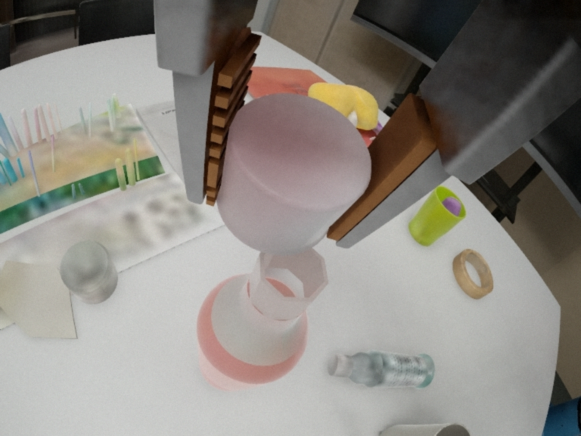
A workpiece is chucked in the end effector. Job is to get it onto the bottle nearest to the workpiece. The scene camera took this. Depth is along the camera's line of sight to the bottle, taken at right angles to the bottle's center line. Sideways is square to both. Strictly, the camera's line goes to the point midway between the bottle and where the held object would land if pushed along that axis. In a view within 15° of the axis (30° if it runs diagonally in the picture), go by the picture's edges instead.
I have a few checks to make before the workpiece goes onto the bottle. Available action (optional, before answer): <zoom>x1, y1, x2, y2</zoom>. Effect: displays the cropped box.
<zoom>120, 110, 410, 400</zoom>
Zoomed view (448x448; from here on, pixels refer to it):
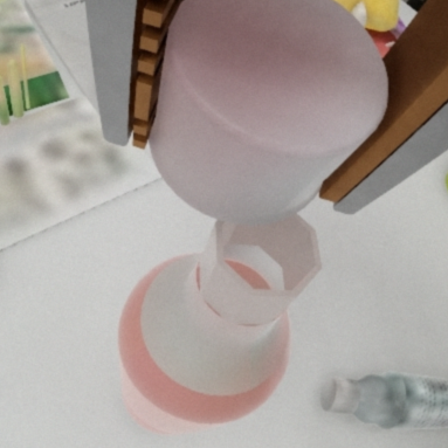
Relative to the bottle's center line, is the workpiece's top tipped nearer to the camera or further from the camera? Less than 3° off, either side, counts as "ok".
Nearer
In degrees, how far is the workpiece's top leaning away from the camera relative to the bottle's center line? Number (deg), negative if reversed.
-12
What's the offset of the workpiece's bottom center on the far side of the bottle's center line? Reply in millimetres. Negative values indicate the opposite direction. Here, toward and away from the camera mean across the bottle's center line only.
0.8
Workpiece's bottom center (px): (243, 134)
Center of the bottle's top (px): (269, 245)
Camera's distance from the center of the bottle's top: 8.9 cm
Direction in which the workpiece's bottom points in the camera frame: [-0.28, 0.42, 0.86]
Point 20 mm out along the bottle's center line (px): (305, 191)
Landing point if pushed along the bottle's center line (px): (212, 211)
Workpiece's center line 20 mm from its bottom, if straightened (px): (283, 37)
